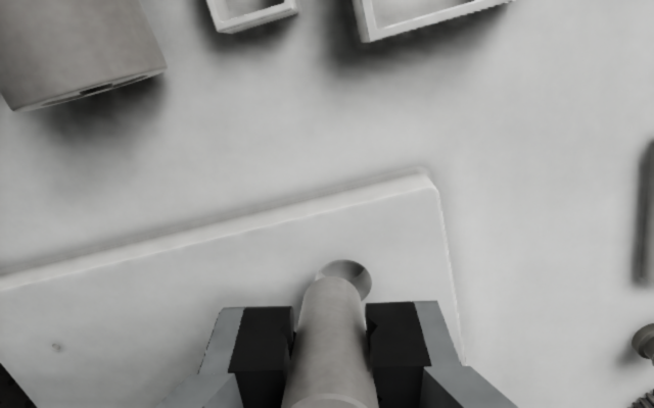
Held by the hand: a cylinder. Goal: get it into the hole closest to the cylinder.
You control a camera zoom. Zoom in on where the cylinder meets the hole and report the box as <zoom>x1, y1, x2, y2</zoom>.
<zoom>210, 158, 460, 408</zoom>
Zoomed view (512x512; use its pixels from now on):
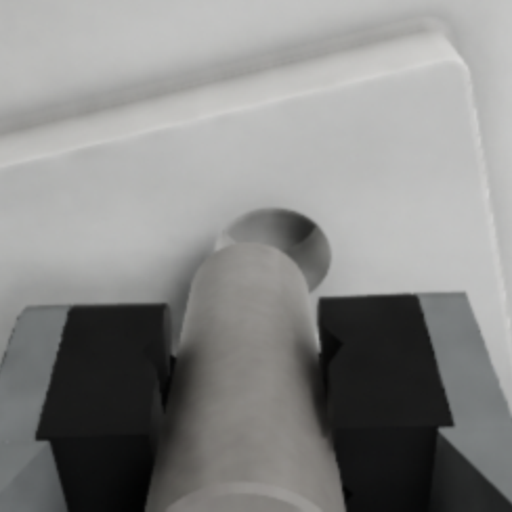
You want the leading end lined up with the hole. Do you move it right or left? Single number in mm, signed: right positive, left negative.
3
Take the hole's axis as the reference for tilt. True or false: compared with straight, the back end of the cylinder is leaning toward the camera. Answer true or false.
true
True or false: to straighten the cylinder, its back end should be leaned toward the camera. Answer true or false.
false
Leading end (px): (249, 297)
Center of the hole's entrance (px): (272, 258)
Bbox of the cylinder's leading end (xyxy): [190, 241, 308, 352]
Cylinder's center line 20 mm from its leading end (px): (247, 374)
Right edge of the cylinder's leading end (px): (308, 296)
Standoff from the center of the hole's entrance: 9 mm
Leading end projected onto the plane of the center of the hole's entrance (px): (248, 258)
